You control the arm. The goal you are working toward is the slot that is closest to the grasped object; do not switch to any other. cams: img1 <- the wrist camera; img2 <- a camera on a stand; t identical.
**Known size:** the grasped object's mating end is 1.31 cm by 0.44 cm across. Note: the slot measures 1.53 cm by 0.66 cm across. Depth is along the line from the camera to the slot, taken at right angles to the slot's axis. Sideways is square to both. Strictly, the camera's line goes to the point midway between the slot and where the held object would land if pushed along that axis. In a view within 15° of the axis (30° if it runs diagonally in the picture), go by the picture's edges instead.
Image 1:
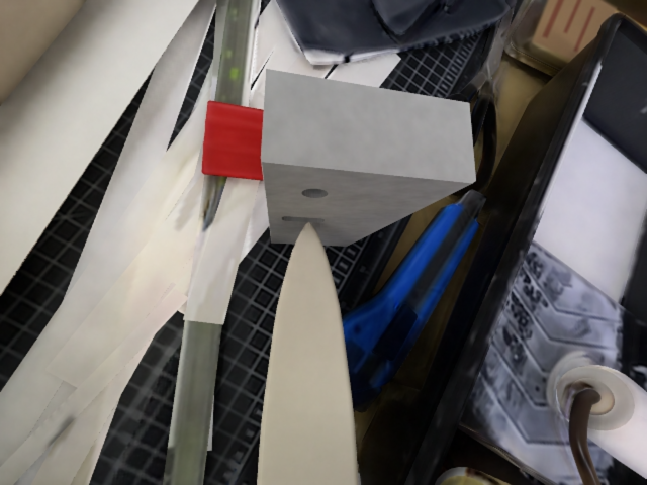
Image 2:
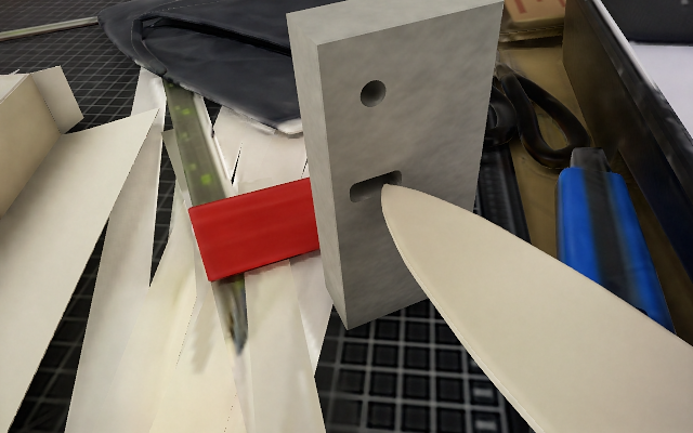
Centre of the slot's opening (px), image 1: (303, 219)
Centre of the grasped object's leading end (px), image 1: (308, 223)
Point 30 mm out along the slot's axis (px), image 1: (300, 305)
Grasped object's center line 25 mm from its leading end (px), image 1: (308, 291)
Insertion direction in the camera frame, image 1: [0.02, -0.99, 0.16]
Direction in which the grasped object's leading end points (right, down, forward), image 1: [-0.02, -0.92, 0.38]
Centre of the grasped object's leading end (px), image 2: (384, 189)
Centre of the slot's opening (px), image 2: (376, 186)
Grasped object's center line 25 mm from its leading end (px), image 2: (431, 230)
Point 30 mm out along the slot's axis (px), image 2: (434, 261)
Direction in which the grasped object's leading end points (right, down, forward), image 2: [-0.36, -0.42, 0.84]
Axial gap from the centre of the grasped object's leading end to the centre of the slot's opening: 1 mm
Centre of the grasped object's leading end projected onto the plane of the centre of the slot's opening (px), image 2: (383, 187)
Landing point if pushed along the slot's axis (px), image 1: (309, 221)
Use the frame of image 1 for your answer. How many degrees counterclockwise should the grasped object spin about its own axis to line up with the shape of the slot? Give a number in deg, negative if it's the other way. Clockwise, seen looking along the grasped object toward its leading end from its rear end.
-8
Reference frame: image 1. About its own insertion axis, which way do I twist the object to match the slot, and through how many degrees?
Clockwise, through 8 degrees.
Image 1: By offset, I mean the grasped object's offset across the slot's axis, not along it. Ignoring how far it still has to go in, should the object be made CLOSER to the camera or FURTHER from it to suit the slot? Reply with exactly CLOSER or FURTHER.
CLOSER
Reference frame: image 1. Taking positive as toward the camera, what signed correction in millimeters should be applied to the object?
+1 mm
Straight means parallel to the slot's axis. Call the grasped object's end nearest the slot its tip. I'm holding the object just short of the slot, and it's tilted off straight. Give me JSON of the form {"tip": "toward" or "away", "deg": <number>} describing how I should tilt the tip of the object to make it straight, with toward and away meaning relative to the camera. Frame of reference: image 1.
{"tip": "toward", "deg": 13}
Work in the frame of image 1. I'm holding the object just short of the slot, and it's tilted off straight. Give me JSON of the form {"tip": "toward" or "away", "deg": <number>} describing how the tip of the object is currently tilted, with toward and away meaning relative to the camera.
{"tip": "away", "deg": 13}
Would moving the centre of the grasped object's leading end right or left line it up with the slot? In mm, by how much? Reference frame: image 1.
2 mm left
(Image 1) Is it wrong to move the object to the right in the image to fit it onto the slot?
Yes
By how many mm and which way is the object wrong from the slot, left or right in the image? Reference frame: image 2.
1 mm right
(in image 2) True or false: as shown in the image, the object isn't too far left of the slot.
True
